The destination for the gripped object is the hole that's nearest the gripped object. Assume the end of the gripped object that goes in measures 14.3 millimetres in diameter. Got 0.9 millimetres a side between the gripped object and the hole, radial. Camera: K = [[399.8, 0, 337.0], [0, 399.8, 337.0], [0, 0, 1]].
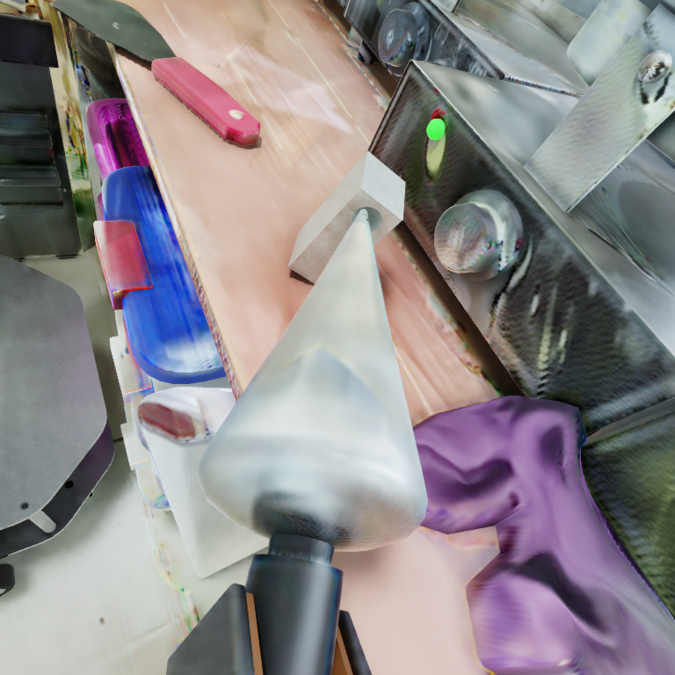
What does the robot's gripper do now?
Move the gripped object 2 mm right and 10 mm away from the camera. Then push it straight in.
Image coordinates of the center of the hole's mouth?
(367, 220)
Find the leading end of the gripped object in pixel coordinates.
(363, 210)
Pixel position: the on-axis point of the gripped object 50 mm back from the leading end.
(351, 278)
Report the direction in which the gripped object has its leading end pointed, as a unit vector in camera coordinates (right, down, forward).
[0.15, -0.78, 0.60]
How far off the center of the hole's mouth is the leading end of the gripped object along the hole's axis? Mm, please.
6 mm
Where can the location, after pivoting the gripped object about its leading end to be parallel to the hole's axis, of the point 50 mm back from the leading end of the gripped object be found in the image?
(352, 278)
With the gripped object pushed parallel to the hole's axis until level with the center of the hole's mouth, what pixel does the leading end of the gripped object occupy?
(365, 203)
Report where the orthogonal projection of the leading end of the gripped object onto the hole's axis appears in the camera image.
(366, 227)
